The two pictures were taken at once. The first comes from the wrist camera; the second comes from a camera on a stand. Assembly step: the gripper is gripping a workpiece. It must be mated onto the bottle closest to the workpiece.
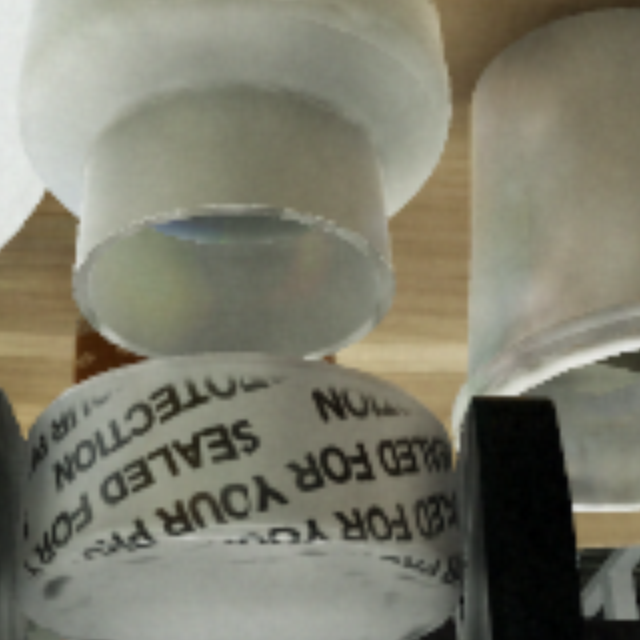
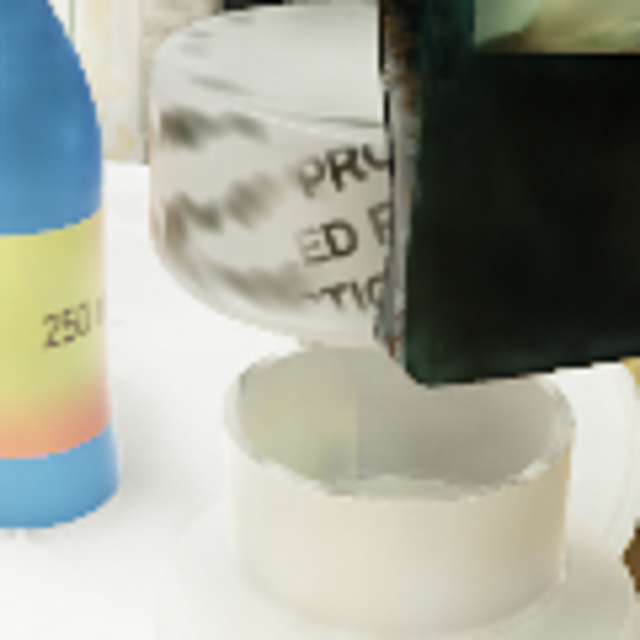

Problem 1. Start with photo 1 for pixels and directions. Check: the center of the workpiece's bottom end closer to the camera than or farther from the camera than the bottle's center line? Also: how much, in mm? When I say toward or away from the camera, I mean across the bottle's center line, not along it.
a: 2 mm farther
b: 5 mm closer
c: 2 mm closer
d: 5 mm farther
a
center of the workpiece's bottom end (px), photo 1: x=239, y=445
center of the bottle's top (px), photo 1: x=234, y=297
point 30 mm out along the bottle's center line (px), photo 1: x=237, y=590
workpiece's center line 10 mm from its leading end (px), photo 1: x=239, y=544
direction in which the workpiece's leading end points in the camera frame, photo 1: [-0.04, -0.72, 0.70]
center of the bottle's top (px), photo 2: x=398, y=408
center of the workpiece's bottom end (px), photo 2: x=379, y=254
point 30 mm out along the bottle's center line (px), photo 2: x=411, y=75
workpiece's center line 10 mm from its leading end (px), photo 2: x=385, y=139
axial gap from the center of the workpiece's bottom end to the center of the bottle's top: 15 mm
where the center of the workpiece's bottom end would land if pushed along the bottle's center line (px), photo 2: x=376, y=413
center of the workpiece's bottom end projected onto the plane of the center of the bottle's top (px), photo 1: x=237, y=308
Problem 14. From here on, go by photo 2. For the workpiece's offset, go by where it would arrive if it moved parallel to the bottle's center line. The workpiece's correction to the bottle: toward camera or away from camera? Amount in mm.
Away from camera, 1 mm.
